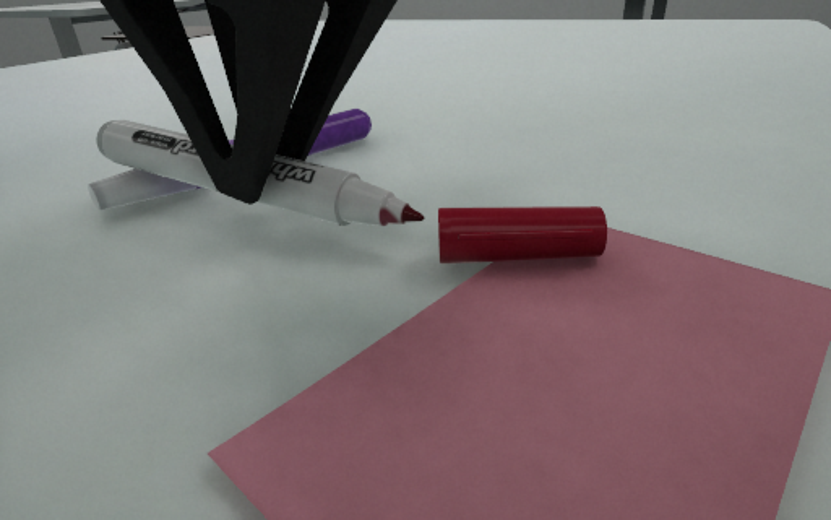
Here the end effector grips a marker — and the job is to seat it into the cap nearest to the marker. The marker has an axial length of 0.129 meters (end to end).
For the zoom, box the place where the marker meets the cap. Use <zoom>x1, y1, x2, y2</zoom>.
<zoom>300, 120, 470, 290</zoom>
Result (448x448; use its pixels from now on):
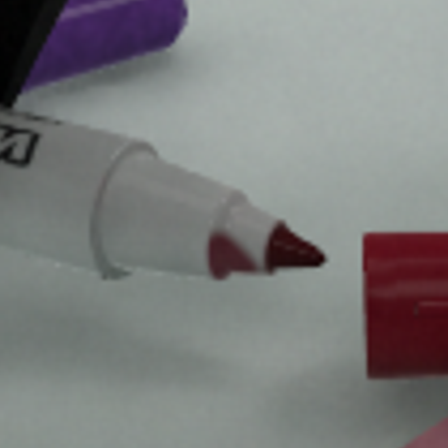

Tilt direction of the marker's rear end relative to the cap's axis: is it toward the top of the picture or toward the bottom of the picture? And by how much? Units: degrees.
up, 15.1°

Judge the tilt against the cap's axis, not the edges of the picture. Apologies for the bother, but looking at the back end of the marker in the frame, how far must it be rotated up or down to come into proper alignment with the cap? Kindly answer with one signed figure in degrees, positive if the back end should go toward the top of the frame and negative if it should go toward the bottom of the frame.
-15.1°

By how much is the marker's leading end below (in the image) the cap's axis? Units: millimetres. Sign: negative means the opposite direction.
-5.0

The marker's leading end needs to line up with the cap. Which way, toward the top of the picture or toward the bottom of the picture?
down

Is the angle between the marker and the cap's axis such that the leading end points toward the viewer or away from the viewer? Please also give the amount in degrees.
toward, 19.4°

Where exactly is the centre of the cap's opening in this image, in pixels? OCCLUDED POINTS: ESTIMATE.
(364, 306)

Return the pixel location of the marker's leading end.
(327, 261)

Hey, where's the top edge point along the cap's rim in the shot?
(363, 240)

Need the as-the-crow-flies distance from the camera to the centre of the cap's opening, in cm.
14.2 cm

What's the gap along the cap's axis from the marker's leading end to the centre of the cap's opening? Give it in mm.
3.9 mm

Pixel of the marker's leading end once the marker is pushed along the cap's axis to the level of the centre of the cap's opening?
(364, 260)

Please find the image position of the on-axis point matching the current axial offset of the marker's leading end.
(327, 307)
